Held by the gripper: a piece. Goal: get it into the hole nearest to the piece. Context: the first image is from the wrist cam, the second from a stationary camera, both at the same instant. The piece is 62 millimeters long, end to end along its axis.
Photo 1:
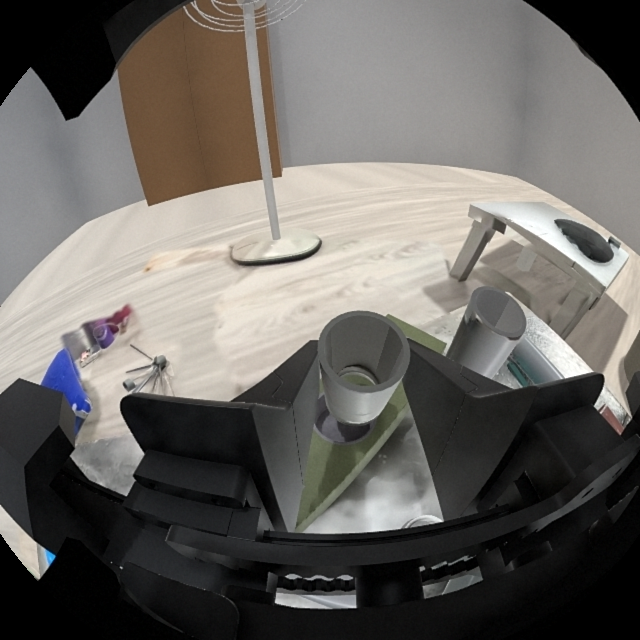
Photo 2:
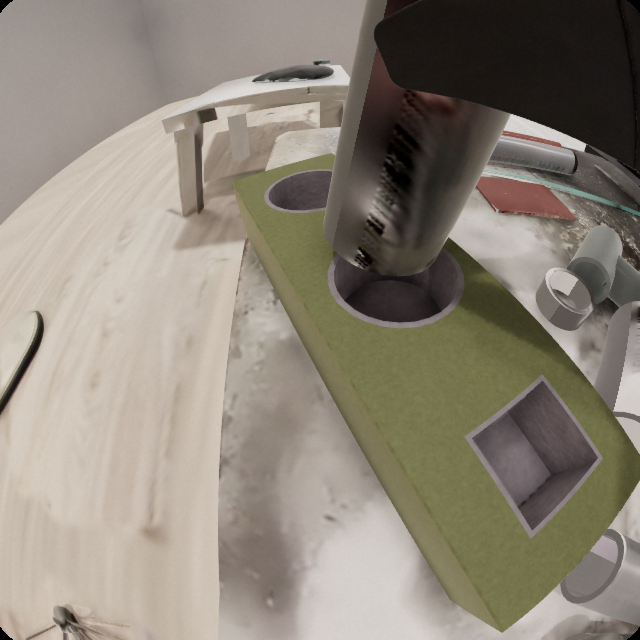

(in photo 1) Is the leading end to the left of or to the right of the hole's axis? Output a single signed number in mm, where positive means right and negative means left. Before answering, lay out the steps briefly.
Leading end at (354, 398), hole at (343, 414)
Gap along the axis ≈ 7.7 mm
Pushed straight in, it lands at (354, 404)
Its miss has a component of 10.4 px right
Scale that way ≈ 1.7 px/mm
Offset = 10.4 / 1.7 = 6.1 mm
=> 6.1
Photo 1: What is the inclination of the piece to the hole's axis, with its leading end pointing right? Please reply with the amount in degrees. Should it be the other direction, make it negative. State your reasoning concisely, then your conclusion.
Leading end at (354, 398)
50 mm back along its center line: (361, 362)
If it were straight, that would be at (359, 338)
The difference has a component of 2.8 px right
At about 2.41 px/mm, that's 2.8 / 2.41 = 1.2 mm
Its tail end leans asin(1.2 / 50) = 1° that way, so its leading end points left
=> -1
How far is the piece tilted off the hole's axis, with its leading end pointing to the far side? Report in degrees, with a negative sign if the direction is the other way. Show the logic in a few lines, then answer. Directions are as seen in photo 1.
Leading end at (354, 398)
50 mm back along its center line: (361, 362)
If it were straight, that would be at (359, 338)
The difference has a component of 21.5 px to the near side
At about 1.84 px/mm, that's 21.5 / 1.84 = 11.7 mm
Its tail end leans asin(11.7 / 50) = 14° that way, so its leading end points to the far side
=> 14
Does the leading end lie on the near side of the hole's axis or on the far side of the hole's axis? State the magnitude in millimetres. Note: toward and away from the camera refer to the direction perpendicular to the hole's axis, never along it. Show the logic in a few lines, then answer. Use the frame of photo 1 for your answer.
Photo 1: leading end at (354, 398), hole at (343, 414)
Photo 2: leading end at (382, 232), hole at (397, 272)
Let g be the gap along the axis, d the offset away from photo 1's camera, and s the offset to the right in photo 1
s ≈ 6.1 mm
In photo 1 it looks 9.5 mm out along the axis: 0.45 g + 0.89 d - 0.04 s = 9.5
In photo 2 it looks 10.8 mm out along the axis: 0.73 g + 0.16 d + 0.66 s = 10.8
Solving: g = 7.7 mm, d = 7.0 mm
=> far side, 7.0 mm
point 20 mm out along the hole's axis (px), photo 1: (343, 397)
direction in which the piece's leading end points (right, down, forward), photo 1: [0.06, 0.55, 0.83]
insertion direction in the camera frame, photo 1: [0.06, 0.73, 0.68]
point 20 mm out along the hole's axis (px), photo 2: (404, 211)
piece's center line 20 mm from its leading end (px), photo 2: (404, 172)
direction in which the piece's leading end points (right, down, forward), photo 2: [-0.13, 0.53, 0.84]
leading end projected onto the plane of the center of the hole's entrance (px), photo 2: (381, 253)
